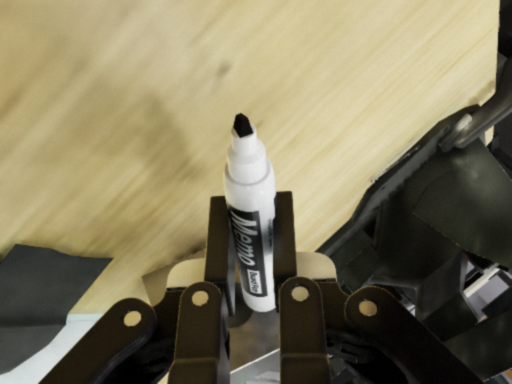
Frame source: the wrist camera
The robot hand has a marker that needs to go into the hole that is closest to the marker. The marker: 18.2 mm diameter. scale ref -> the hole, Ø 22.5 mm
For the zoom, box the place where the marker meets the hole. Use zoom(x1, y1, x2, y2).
zoom(180, 200, 350, 370)
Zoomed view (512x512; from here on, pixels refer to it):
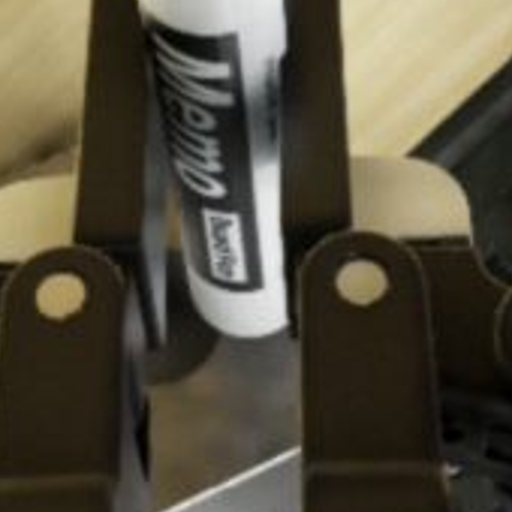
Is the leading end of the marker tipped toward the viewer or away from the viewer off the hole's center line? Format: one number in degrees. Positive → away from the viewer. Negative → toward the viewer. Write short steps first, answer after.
If it were straight, the marker would be seen about 19° from end-on
It's seen about 24° from end-on
Its tail end leans 24 - 19 = 5° away from the viewer, so its leading end points toward the viewer
So: -5
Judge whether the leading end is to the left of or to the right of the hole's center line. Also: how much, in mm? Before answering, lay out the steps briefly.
Leading end at (249, 282), hole at (153, 314)
Gap along the axis ≈ 7.8 mm
Pushed straight in, it lands at (251, 298)
Its miss has a component of 99.2 px to the right
Scale that way ≈ 6.29 px/mm
Offset = 99.2 / 6.29 = 15.8 mm
So: right, 15.8 mm
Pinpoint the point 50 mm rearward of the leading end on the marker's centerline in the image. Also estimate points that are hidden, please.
(230, 118)
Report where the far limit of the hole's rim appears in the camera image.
(141, 247)
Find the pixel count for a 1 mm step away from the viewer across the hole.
6.1
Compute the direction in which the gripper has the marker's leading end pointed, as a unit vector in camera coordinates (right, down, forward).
[0.06, 0.59, 0.80]
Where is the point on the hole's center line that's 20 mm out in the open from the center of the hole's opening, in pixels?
(140, 272)
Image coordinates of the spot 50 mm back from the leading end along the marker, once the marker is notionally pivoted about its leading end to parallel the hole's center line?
(235, 148)
